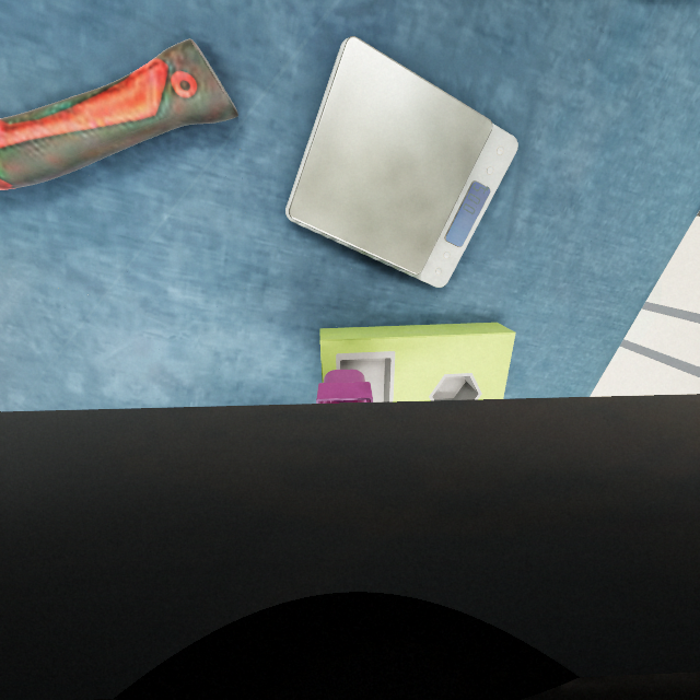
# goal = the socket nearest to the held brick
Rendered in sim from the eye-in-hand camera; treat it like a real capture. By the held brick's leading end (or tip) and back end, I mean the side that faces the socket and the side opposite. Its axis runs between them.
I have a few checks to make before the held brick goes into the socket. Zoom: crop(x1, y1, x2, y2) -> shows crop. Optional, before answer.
crop(250, 270, 430, 450)
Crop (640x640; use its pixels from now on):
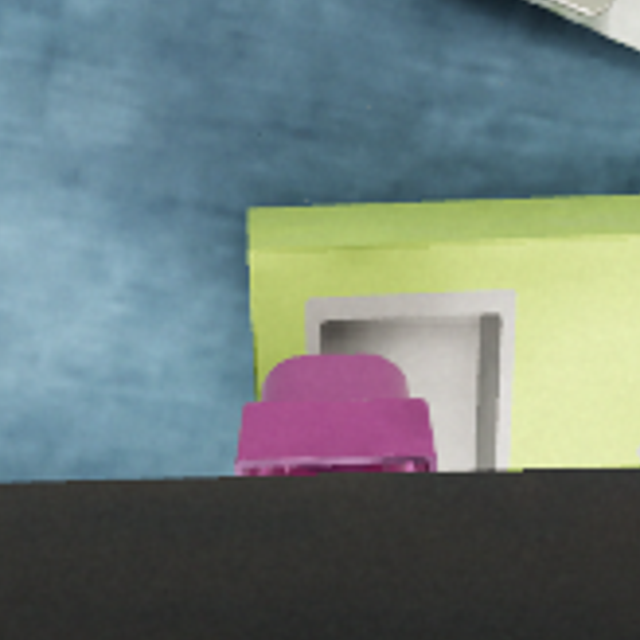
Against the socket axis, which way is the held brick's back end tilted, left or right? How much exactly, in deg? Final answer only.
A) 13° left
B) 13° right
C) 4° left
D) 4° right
C
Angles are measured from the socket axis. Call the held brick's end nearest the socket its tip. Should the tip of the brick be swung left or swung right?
It should be swung left.
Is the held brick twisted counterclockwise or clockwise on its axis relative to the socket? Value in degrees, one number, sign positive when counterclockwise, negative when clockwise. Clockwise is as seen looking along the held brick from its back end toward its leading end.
0
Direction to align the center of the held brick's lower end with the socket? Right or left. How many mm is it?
right, 15.5 mm
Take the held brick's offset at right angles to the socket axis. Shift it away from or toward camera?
Away
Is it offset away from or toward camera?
Toward
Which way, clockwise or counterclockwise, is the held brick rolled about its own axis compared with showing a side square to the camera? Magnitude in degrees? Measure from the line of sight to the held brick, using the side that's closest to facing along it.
0°
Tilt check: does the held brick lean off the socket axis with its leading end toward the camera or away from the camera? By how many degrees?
toward, 2°
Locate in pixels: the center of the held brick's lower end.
(337, 488)
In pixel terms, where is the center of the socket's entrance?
(410, 463)
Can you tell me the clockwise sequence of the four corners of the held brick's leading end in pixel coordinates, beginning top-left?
(259, 354), (409, 351), (408, 607), (272, 611)
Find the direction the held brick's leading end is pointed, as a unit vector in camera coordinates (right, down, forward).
[-0.03, -0.40, 0.91]
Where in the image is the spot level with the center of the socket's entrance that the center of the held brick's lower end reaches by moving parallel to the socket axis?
(331, 442)
